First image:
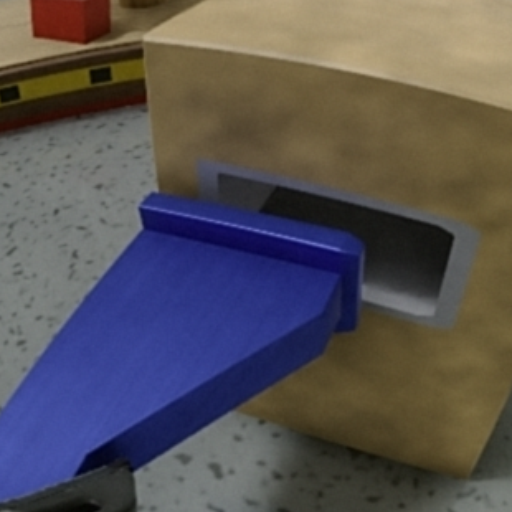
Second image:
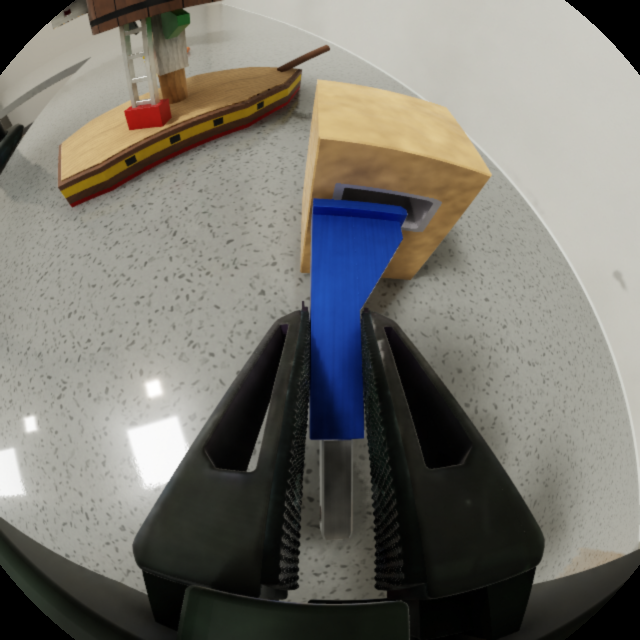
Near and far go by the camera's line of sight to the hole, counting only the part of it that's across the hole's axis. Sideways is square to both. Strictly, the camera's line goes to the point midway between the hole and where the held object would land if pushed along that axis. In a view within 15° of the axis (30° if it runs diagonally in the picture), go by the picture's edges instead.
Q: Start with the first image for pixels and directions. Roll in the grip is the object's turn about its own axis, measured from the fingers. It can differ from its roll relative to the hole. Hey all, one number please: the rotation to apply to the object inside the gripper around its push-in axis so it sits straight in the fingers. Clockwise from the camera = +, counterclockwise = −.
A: -7°
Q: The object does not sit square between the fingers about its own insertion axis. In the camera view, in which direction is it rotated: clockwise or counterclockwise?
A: Clockwise
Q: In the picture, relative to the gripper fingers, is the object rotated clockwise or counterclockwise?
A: It's rotated clockwise.
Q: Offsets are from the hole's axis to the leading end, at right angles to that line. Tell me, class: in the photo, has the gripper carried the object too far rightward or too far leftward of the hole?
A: It has carried it too far leftward.
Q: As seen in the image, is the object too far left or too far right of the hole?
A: Too far left
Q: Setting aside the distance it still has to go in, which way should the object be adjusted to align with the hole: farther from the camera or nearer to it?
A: Nearer
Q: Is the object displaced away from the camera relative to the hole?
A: Yes
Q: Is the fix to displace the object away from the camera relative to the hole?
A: No
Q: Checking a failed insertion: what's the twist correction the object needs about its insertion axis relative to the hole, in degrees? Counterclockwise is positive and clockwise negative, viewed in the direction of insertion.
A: -3°
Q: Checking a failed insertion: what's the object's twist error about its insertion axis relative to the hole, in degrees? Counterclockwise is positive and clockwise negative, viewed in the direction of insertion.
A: 3°
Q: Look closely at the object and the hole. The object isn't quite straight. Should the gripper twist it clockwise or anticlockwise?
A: clockwise
